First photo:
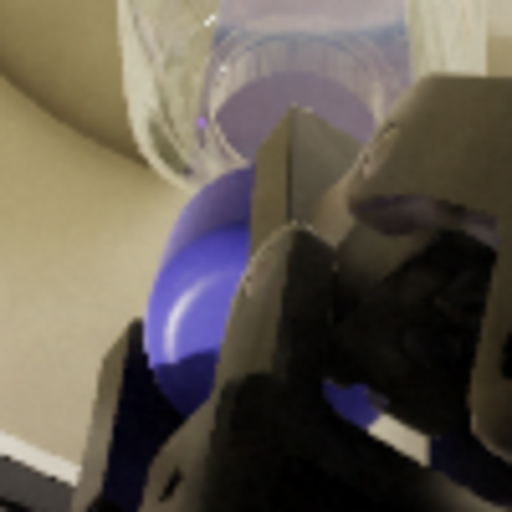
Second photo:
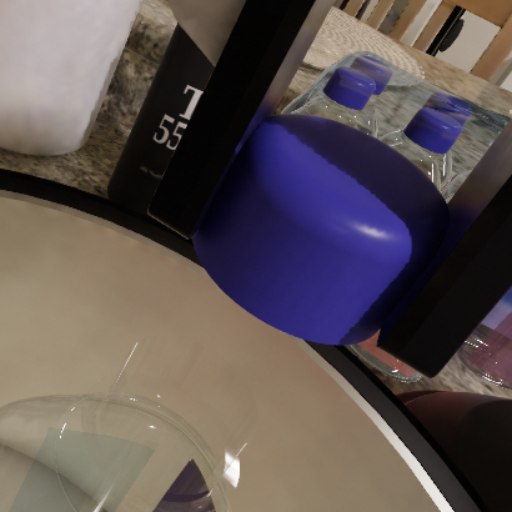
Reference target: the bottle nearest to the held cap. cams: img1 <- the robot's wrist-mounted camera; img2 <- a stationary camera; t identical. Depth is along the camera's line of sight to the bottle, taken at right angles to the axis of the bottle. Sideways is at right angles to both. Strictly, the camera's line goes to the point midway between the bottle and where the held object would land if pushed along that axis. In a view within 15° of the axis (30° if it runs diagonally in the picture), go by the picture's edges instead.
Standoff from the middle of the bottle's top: 30.3 mm
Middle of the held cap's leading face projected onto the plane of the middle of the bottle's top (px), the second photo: [203, 390]
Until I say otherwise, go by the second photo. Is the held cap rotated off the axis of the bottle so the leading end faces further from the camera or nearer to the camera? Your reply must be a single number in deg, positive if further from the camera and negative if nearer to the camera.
4.6
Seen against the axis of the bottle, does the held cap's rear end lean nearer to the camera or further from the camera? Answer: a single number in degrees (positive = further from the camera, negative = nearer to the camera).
-4.6
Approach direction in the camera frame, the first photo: [0.12, -0.39, 0.91]
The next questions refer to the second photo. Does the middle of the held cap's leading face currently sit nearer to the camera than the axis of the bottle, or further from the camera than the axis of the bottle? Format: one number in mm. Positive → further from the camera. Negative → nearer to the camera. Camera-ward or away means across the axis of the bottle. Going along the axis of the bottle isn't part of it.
1.4
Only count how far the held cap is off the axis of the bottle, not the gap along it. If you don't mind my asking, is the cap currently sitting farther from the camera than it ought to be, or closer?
farther
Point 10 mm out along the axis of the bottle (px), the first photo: [292, 186]
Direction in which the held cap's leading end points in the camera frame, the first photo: [0.20, -0.35, 0.91]
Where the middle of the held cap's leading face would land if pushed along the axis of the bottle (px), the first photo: [294, 169]
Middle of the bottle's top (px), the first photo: [294, 154]
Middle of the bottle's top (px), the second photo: [191, 388]
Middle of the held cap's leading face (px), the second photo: [285, 265]
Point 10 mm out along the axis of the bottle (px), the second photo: [215, 351]
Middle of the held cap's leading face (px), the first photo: [289, 275]
